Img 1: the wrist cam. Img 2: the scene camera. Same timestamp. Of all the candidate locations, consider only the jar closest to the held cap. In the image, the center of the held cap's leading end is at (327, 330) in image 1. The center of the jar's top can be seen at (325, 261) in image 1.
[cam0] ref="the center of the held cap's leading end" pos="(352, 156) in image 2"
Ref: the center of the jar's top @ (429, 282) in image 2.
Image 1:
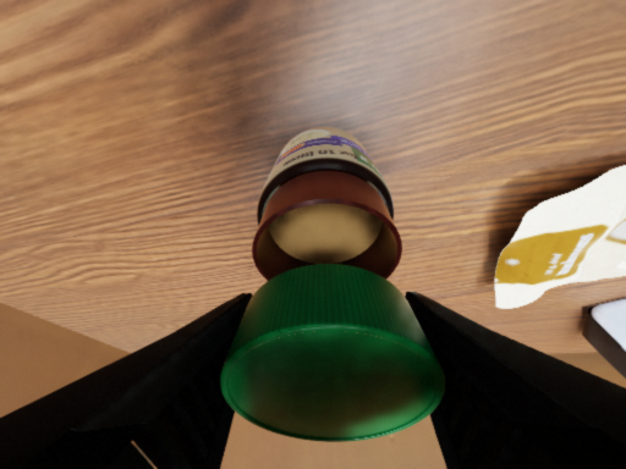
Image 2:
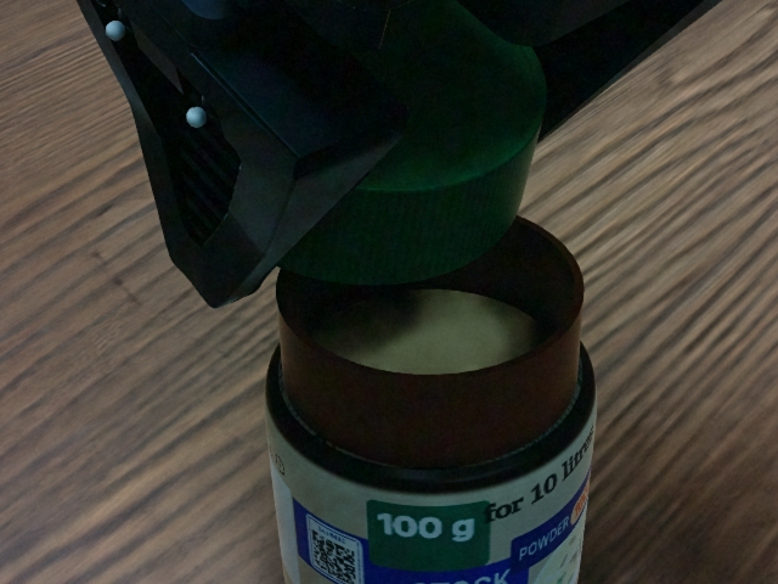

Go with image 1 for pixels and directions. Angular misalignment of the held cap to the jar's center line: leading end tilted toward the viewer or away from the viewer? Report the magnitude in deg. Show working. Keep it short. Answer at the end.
If it were straight, the held cap would be seen about 68° from end-on
It's seen about 54° from end-on
Its back end leans 68 - 54 = 14° toward the viewer, so its leading end points away from the viewer
Answer: 14 degrees away
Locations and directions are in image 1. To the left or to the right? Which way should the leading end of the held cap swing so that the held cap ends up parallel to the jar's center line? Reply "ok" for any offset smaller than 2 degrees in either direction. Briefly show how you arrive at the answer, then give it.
Leading end at (327, 330)
20 mm back along its center line: (329, 387)
If it were straight, that would be at (329, 393)
The difference has a component of 0.5 px to the right
At about 3.07 px/mm, that's 0.5 / 3.07 = 0.2 mm
Its back end leans asin(0.2 / 20) = 1° that way, so its leading end points to the left
Answer: ok
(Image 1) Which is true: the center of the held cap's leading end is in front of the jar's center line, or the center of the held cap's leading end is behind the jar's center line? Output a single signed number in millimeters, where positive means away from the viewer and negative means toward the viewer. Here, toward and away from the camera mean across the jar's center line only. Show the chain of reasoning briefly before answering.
Image 1: leading end at (327, 330), jar at (325, 261)
Image 2: leading end at (352, 156), jar at (429, 282)
Let g be the gap along the axis, d the offset away from image 1's camera, and s the offset to the right in image 1
s ≈ -0.5 mm
In image 1 it looks 28.2 mm out along the axis: 0.76 g + 0.65 d = 28.2
In image 2 it looks -14.9 mm across the axis (right is positive): -0.68 d - 0.73 s = -14.9
Solving: g = 17.9 mm, d = 22.4 mm
Answer: 22.4
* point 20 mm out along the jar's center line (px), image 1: (327, 308)
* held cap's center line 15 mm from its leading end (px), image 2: (362, 96)
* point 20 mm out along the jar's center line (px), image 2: (429, 193)
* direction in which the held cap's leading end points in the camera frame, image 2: [-0.14, 0.67, 0.73]
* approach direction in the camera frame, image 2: [0.02, 0.81, 0.59]
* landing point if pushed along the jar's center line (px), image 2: (355, 234)
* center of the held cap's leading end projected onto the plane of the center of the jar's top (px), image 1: (325, 291)
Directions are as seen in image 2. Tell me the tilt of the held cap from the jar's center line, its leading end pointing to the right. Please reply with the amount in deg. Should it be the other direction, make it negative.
-9
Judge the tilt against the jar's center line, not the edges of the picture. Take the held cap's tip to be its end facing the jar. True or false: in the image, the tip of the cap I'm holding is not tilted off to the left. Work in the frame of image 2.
False
